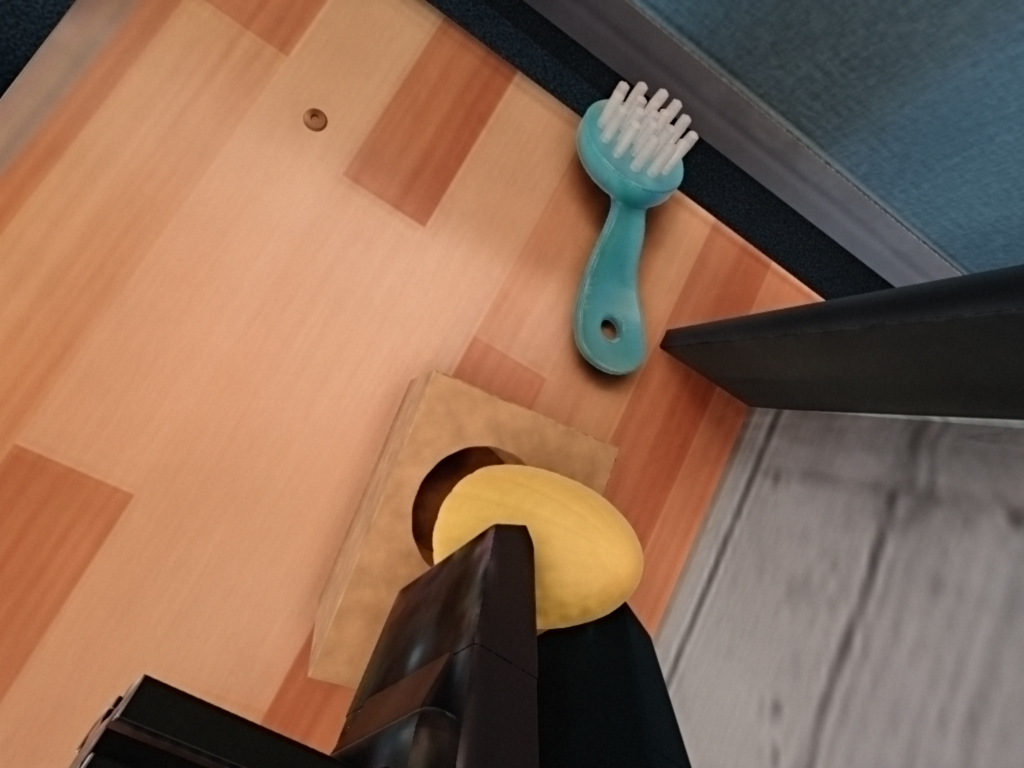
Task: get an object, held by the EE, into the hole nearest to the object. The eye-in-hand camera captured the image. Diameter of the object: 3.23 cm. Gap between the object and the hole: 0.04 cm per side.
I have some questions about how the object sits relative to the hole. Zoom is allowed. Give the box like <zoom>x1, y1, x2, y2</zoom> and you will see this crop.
<zoom>330, 418, 680, 768</zoom>
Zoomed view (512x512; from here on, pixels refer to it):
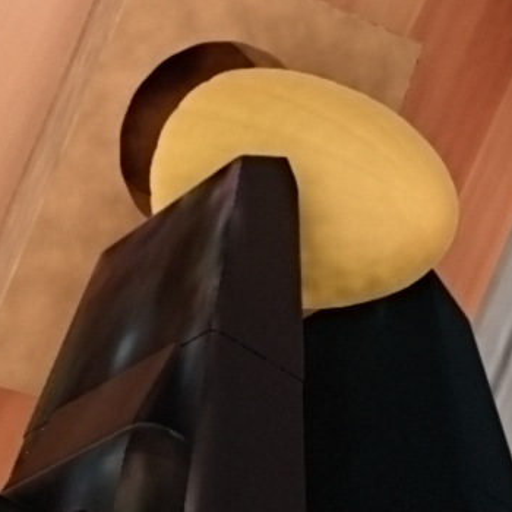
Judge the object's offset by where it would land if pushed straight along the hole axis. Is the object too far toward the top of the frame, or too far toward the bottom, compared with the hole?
Too far toward the bottom
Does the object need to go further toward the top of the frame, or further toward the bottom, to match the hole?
Further toward the top
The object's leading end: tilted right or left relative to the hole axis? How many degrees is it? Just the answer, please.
12 deg left
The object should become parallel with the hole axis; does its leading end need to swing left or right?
Right
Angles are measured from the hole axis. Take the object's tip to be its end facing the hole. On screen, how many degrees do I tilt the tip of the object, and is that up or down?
7°, up
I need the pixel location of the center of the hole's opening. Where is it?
(220, 141)
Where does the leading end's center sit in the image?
(249, 176)
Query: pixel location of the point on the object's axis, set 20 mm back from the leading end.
(322, 191)
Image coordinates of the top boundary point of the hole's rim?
(221, 40)
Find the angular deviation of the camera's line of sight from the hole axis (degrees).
18
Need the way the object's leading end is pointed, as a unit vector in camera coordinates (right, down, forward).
[-0.49, 0.16, 0.86]
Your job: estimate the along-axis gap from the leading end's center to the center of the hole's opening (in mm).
10.9
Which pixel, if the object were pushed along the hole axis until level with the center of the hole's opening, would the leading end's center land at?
(231, 160)
